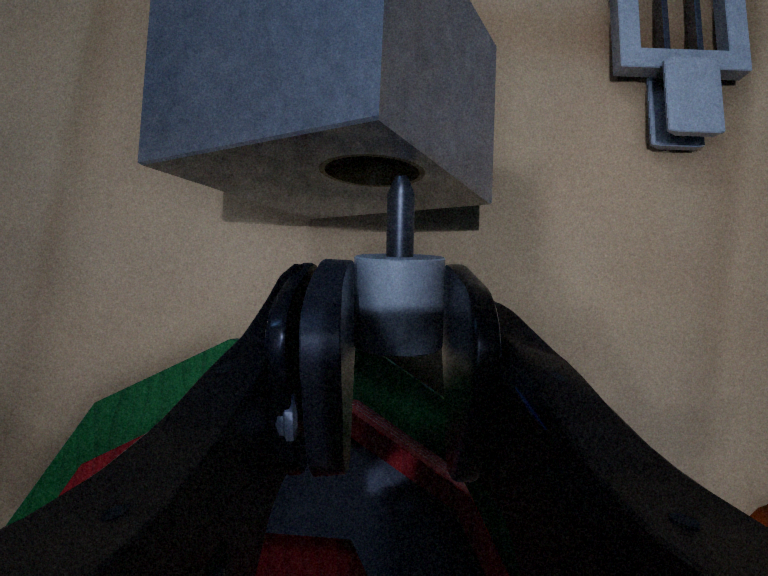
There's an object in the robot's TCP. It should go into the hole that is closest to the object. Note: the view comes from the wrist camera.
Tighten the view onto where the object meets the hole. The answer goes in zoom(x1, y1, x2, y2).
zoom(200, 90, 520, 410)
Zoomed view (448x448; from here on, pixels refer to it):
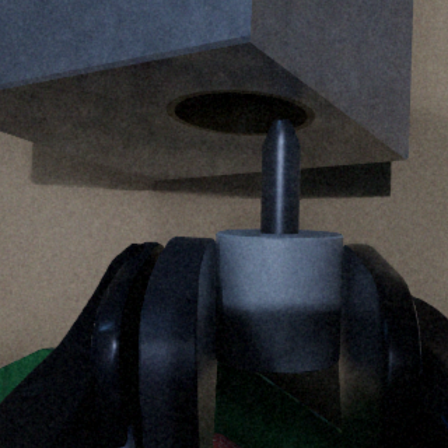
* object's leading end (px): (282, 119)
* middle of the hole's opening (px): (241, 115)
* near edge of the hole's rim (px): (239, 93)
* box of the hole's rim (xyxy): [174, 92, 307, 133]
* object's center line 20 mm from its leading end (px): (279, 249)
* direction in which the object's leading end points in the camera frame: [0.02, -0.99, -0.14]
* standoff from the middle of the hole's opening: 0.2 cm
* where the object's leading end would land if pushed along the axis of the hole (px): (282, 109)
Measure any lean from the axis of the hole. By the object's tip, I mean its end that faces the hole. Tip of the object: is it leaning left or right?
Left.
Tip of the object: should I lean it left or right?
Right.
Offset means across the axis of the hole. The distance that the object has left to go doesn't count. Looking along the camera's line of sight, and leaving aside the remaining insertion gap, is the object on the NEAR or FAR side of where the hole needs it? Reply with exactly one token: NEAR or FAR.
NEAR
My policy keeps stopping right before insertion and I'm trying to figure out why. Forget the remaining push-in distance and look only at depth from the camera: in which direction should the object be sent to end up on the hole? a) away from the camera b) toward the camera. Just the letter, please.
a
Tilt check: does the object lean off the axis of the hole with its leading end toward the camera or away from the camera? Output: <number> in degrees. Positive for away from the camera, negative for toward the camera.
-12
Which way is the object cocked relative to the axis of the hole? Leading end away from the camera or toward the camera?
toward
